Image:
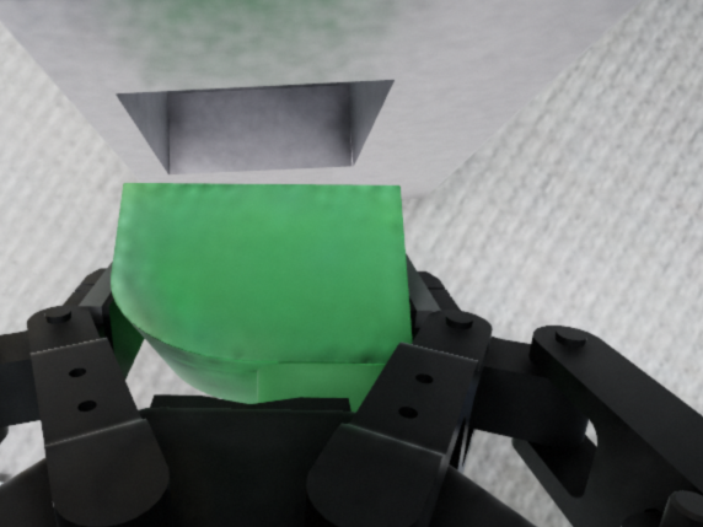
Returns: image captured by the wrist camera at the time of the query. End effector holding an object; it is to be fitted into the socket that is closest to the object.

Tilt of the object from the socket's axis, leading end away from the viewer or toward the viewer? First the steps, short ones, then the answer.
If it were straight, the object would be seen about 80° from end-on
It's seen about 66° from end-on
Its tail end leans 80 - 66 = 14° toward the viewer, so its leading end points away from the viewer
Answer: away
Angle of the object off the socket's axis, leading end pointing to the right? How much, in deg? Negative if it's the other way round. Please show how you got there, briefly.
Leading end at (263, 241)
30 mm back along its center line: (260, 347)
If it were straight, that would be at (267, 350)
The difference has a component of 6.8 px to the left
At about 3.78 px/mm, that's 6.8 / 3.78 = 1.8 mm
Its tail end leans asin(1.8 / 30) = 3° that way, so its leading end points to the right
Answer: +3
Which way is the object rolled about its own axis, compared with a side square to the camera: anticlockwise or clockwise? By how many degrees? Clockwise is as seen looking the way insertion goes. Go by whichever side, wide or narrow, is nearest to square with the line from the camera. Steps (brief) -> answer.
Across its leading end, its midline runs from (151, 239) to (376, 242)
Square to the camera, that would run from (150, 238) to (375, 244)
So it's rolled about 2° anticlockwise
Answer: 2° anticlockwise
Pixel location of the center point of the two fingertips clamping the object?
(261, 287)
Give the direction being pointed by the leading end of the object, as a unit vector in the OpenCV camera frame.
[0.03, -0.93, 0.37]
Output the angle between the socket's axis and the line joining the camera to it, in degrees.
70
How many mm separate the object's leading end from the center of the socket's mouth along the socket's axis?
29.7 mm
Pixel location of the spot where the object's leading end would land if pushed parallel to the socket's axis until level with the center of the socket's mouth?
(259, 138)
